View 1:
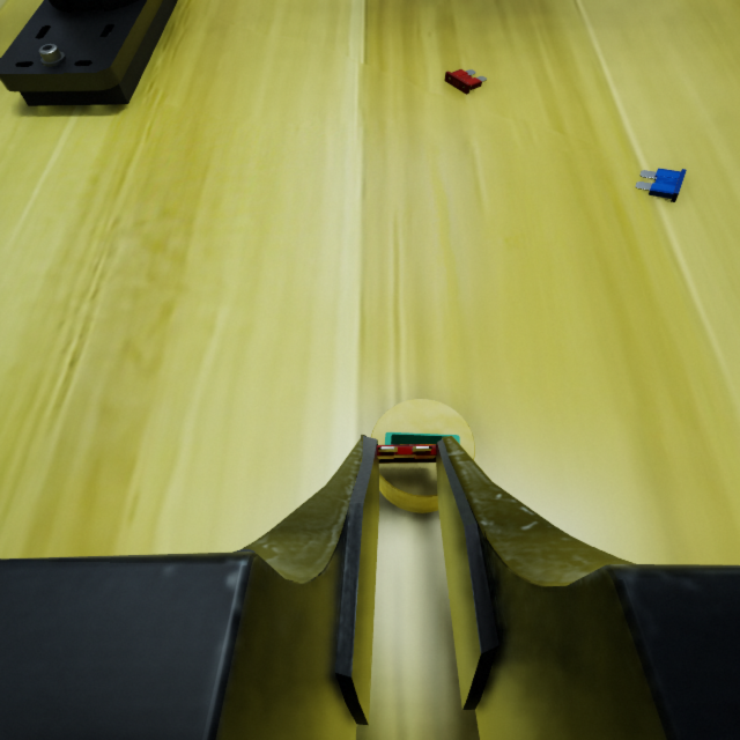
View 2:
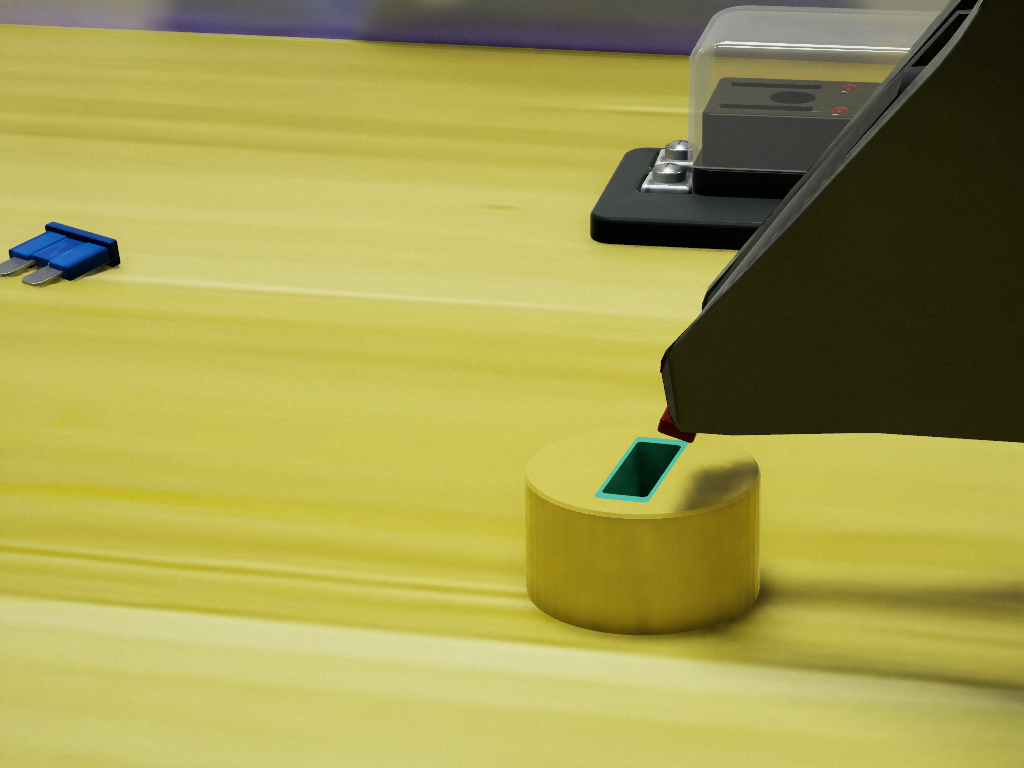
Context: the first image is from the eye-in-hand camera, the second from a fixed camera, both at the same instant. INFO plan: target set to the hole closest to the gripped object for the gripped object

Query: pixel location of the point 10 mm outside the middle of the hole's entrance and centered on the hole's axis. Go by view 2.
(642, 405)
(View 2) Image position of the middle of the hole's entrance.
(642, 468)
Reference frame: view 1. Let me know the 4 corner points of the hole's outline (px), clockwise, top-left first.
(391, 433), (453, 436), (454, 455), (390, 453)
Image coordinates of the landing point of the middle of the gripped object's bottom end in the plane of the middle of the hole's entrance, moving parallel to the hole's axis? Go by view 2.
(686, 489)
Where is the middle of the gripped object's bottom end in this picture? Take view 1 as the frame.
(404, 454)
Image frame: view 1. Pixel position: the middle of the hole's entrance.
(422, 444)
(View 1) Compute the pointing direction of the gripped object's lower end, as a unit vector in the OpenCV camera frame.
[0.05, 0.25, 0.97]
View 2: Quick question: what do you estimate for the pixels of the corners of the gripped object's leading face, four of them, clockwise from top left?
(681, 383), (716, 396), (692, 445), (655, 432)
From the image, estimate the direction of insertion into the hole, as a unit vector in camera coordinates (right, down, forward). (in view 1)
[0.05, 0.51, 0.86]
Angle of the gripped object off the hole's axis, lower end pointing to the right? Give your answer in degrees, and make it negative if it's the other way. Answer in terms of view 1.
-1
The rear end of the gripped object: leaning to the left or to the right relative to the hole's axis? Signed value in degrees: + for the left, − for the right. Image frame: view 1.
-1
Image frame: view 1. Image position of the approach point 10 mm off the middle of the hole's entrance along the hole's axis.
(423, 432)
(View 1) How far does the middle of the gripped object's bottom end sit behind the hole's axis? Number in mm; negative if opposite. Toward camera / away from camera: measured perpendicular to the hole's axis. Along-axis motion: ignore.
-8.4
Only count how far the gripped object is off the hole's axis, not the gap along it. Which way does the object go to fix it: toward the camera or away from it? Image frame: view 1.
Away from the camera, 8.4 mm.
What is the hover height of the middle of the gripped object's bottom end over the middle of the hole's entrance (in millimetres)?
11.7 mm
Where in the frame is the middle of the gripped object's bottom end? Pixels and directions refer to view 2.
(686, 413)
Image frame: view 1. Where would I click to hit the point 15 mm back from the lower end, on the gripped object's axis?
(404, 449)
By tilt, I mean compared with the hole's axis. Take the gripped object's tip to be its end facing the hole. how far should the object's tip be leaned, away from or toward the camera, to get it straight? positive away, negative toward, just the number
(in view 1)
-16°
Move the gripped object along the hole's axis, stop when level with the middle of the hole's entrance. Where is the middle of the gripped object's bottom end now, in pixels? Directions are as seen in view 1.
(403, 467)
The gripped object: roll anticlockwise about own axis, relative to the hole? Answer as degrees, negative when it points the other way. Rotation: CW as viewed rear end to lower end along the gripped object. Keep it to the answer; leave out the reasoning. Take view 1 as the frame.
4
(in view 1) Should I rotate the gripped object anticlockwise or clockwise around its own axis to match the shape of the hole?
Clockwise
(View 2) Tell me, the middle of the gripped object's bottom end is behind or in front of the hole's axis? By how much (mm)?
In front, 7.7 mm
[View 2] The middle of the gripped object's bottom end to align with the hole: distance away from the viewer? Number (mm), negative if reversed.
7.7
